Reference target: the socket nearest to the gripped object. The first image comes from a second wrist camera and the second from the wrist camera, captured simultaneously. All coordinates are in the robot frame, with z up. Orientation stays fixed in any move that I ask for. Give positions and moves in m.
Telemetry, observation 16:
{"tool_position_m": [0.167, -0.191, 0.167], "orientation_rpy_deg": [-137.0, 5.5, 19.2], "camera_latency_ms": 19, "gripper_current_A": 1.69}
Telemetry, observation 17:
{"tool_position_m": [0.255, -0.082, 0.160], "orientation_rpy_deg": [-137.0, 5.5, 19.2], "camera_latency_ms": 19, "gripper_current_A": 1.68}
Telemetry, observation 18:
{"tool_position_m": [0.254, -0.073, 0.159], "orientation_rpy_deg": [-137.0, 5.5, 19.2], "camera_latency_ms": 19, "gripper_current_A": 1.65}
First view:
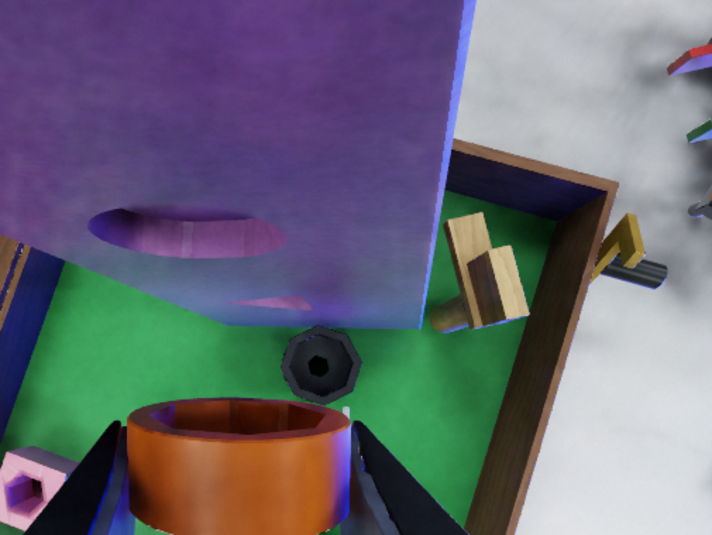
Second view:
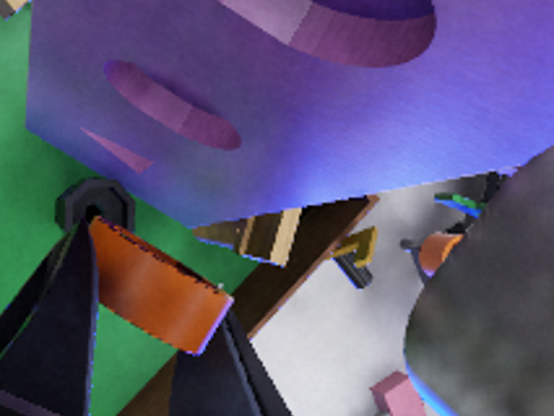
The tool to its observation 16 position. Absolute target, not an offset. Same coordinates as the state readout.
[0.167, -0.191, 0.167]
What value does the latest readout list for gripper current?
1.65 A
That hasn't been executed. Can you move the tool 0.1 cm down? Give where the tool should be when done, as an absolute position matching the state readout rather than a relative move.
[0.254, -0.073, 0.158]
